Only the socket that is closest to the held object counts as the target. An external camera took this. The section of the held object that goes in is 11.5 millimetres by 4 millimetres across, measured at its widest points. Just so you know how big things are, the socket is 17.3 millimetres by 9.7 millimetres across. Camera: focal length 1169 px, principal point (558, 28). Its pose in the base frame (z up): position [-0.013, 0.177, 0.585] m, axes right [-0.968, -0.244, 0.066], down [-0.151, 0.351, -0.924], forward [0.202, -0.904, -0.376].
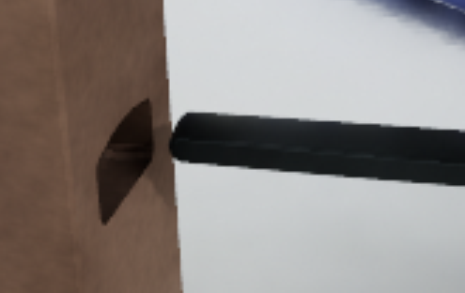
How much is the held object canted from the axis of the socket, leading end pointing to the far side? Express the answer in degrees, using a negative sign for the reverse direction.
-11
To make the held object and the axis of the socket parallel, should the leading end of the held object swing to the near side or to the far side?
Far side
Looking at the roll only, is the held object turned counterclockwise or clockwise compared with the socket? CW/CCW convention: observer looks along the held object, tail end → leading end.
Clockwise
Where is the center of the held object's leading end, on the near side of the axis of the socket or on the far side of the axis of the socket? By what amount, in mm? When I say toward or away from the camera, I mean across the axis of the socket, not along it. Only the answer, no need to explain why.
6.1 mm to the far side
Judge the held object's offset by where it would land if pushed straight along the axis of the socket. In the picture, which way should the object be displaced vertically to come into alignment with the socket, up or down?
Down
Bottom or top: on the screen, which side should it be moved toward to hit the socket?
bottom
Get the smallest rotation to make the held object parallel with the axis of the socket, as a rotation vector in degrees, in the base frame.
[-1, 6, -10]
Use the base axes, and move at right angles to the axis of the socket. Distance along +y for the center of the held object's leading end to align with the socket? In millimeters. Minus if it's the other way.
6.5
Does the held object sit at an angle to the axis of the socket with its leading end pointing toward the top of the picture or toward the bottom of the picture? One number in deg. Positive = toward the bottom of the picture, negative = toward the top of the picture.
0
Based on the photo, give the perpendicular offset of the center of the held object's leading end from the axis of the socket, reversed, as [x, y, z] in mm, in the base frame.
[-1.5, 6.5, 0.4]
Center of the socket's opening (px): (126, 155)
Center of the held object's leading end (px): (172, 134)
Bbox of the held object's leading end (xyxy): [166, 110, 178, 160]
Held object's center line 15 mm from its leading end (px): (298, 143)
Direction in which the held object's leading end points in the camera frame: [-0.98, -0.09, -0.20]
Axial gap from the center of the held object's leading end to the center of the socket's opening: 3.1 mm
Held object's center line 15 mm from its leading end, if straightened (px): (295, 142)
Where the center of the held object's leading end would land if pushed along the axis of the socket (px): (147, 132)
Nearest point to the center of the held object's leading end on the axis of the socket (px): (153, 157)
